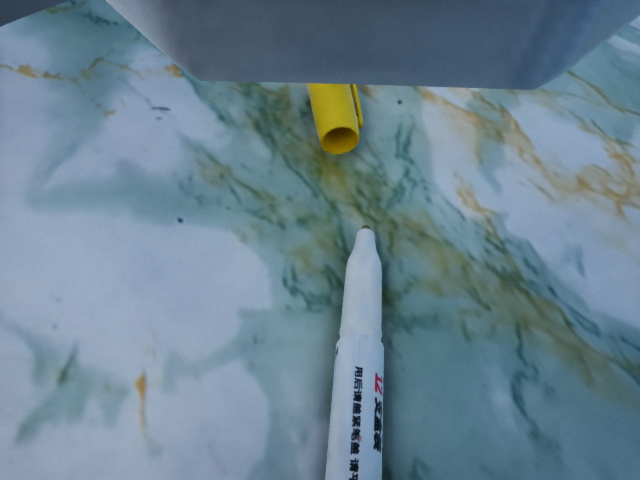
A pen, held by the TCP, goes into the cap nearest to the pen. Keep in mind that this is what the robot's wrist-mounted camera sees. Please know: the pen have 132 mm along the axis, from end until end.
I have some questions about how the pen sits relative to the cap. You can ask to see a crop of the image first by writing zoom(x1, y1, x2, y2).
zoom(140, 90, 450, 400)
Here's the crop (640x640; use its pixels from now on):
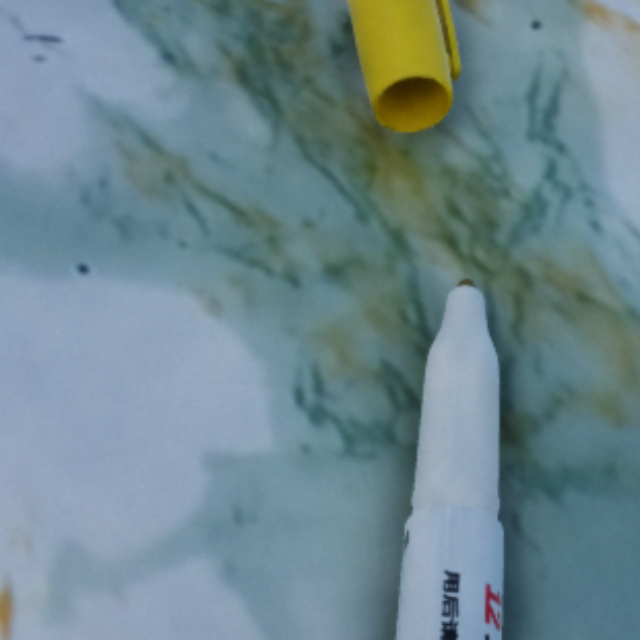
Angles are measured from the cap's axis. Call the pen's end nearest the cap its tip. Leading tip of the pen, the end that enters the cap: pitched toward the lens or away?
Away
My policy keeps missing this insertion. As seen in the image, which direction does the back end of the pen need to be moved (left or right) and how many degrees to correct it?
Right, 12 degrees
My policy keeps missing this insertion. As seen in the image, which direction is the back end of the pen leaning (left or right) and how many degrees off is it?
Left, 12 degrees
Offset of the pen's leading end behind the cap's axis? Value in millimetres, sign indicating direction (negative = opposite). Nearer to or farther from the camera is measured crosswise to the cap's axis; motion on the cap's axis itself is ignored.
2.6
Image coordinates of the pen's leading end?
(466, 279)
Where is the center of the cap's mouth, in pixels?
(413, 104)
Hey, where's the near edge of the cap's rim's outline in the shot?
(407, 78)
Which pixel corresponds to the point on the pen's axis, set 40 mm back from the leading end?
(450, 594)
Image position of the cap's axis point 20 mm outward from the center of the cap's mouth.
(438, 222)
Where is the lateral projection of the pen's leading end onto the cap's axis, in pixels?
(448, 270)
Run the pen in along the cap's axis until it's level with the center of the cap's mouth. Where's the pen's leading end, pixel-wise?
(429, 115)
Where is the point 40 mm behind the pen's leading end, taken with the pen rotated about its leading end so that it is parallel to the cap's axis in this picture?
(537, 597)
